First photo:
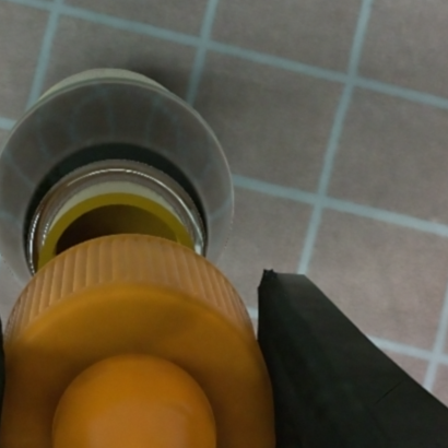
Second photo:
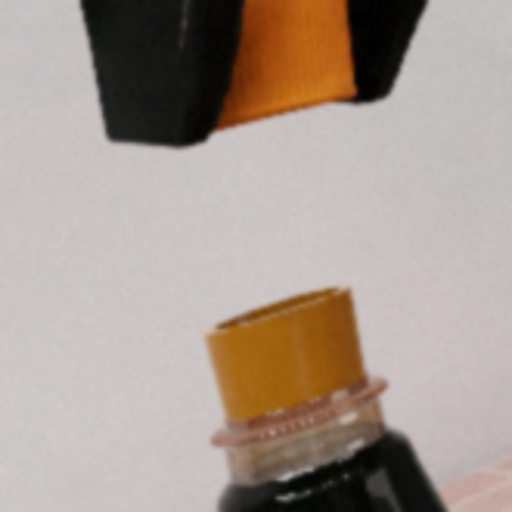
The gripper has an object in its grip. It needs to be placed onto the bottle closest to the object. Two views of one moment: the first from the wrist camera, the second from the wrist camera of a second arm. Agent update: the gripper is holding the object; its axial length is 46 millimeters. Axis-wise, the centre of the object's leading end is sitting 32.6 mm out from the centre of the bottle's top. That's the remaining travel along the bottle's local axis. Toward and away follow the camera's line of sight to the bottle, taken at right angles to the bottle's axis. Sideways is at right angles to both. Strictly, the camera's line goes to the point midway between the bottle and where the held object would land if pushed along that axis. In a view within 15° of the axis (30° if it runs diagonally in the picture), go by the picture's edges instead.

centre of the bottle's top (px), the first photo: [118, 273]
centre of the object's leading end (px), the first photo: [129, 358]
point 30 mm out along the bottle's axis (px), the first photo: [123, 331]
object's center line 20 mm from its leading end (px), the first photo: [135, 435]
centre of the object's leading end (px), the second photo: [258, 119]
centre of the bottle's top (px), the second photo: [276, 308]
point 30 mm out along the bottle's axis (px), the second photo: [247, 138]
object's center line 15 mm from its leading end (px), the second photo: [251, 33]
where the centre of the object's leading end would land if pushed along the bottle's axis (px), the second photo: [288, 304]
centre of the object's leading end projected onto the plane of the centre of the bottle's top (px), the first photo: [121, 289]

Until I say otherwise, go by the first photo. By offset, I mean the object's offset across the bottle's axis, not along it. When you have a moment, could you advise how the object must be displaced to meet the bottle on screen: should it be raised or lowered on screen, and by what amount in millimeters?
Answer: Raised, 2.5 mm

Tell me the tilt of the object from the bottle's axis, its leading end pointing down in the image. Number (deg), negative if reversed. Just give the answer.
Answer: -3.2

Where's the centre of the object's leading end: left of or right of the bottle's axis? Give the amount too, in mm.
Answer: right, 0.6 mm

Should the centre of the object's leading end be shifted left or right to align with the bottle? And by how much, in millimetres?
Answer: left, 0.6 mm
